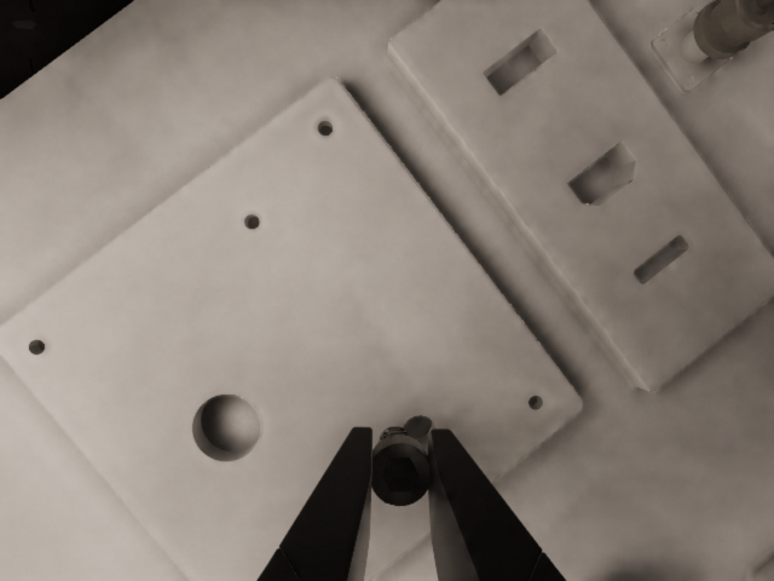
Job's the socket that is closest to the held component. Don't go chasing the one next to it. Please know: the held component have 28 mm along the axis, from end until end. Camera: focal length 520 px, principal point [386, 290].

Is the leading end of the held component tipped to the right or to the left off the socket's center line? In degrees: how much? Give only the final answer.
0°
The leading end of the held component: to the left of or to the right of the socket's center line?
left
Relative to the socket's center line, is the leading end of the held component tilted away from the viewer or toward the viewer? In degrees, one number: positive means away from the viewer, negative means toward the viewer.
+5
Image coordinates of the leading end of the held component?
[394, 441]
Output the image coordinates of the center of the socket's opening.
[419, 432]
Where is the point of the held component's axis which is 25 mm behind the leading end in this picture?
[399, 470]
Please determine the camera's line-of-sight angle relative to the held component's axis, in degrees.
13°
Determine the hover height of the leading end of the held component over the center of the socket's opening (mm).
2.9 mm
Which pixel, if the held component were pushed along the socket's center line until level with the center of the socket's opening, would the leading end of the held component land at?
[393, 438]
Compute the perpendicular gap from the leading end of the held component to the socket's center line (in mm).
7.0 mm
